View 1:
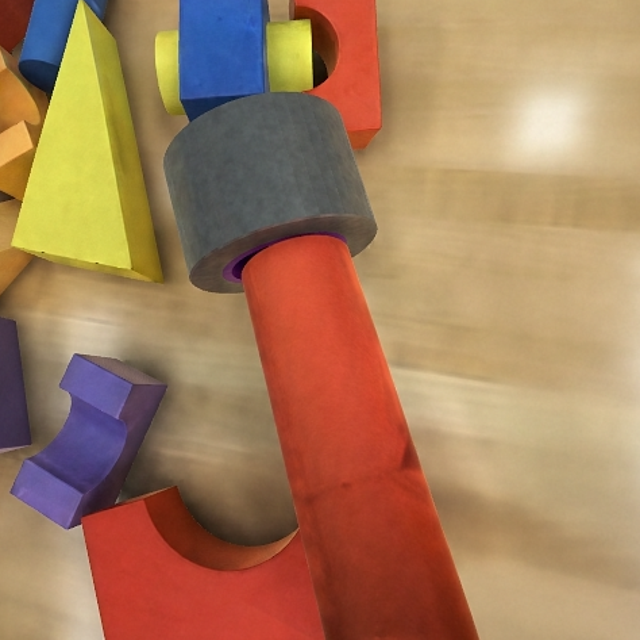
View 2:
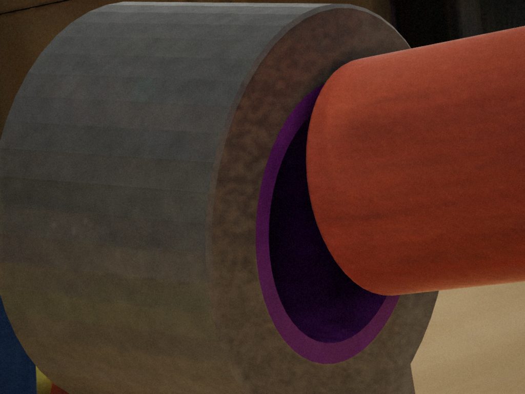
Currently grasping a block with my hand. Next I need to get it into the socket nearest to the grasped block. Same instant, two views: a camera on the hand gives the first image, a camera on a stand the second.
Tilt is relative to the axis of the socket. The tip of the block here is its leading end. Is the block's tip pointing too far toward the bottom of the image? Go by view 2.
Yes
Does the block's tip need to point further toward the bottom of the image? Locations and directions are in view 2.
No
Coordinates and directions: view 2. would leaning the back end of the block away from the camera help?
yes
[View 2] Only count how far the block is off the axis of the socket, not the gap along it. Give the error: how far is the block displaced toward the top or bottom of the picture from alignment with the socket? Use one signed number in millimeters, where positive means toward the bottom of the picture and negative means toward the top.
-7.3 mm
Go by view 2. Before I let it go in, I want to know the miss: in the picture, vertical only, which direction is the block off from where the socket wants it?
Up
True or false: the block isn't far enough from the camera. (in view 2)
False
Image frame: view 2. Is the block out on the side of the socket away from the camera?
Yes
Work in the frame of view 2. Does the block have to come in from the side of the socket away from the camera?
Yes
